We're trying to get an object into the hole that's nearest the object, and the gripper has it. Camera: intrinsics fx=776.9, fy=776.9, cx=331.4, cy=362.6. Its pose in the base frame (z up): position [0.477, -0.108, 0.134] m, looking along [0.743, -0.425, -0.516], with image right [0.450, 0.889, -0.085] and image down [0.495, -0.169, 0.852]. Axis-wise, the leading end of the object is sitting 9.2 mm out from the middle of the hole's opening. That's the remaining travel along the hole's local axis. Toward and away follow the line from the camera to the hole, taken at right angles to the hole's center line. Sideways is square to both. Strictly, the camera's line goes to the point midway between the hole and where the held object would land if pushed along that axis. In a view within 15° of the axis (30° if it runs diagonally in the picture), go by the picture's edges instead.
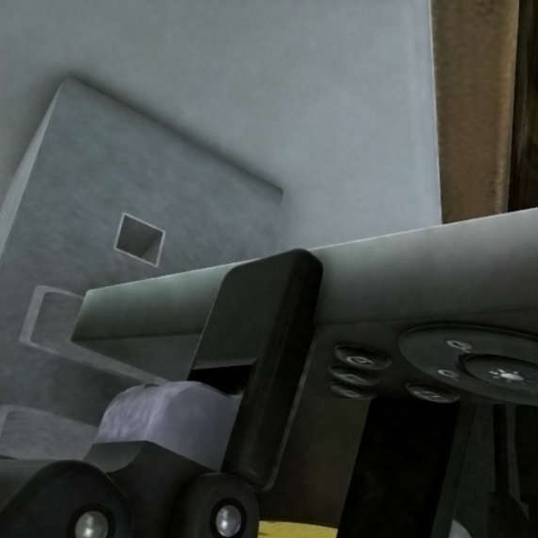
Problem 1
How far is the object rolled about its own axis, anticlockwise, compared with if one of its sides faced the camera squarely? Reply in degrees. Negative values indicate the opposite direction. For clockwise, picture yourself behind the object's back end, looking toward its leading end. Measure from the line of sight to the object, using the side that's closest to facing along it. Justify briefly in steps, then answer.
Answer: Across its leading end, its midline runs from [137, 368] to [154, 314]
Square to the camera, that would run from [148, 370] to [144, 312]
So it's rolled about 24° clockwise
Answer: -24
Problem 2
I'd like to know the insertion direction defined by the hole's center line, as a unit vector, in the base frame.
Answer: [0.46, -0.89, 0.00]
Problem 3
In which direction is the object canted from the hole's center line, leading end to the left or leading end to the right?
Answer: left
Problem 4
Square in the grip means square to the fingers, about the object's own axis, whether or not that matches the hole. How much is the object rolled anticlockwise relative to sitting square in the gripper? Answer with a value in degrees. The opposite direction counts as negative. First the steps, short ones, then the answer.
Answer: Across its leading end, its midline runs from [137, 368] to [154, 314]
Square in the fingers, that would run from [134, 367] to [157, 315]
So it's rolled about 6° anticlockwise
Answer: 6
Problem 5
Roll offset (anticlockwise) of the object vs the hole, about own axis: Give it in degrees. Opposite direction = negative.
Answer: 2
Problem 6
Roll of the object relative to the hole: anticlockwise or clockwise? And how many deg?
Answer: anticlockwise, 2°
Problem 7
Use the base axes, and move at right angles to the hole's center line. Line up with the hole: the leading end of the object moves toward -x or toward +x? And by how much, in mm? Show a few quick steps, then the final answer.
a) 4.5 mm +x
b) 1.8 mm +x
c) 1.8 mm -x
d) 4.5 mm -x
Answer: Move to the right ≈ -5.5 mm, along [0.80, 0.42, 0.42]
Move further from the camera ≈ -0.2 mm, along [0.37, 0.20, -0.91]
x: -5.5 × 0.8 + -0.2 × 0.37 = -4.5 mm
Answer: d
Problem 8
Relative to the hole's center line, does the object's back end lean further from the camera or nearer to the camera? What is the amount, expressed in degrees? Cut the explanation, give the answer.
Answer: nearer, 13°
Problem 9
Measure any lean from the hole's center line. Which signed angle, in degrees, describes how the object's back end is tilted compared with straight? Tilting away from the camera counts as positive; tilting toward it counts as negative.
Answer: -13°
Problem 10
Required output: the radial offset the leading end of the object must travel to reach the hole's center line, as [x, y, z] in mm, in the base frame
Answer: [-4.5, -2.4, -2.1]
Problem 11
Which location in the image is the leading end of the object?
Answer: [146, 341]
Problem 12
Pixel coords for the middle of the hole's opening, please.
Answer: [115, 341]
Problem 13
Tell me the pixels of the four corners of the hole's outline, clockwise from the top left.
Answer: [46, 285], [190, 341], [180, 394], [29, 341]
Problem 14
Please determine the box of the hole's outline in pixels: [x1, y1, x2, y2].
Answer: [29, 285, 190, 394]
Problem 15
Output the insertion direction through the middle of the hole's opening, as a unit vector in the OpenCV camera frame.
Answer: [-0.58, 0.38, 0.72]
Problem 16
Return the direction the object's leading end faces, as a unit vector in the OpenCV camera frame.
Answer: [-0.67, 0.01, 0.74]
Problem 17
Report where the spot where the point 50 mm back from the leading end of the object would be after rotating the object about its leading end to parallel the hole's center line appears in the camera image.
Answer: [243, 244]
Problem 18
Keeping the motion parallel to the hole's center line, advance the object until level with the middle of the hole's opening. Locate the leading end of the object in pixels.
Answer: [132, 355]
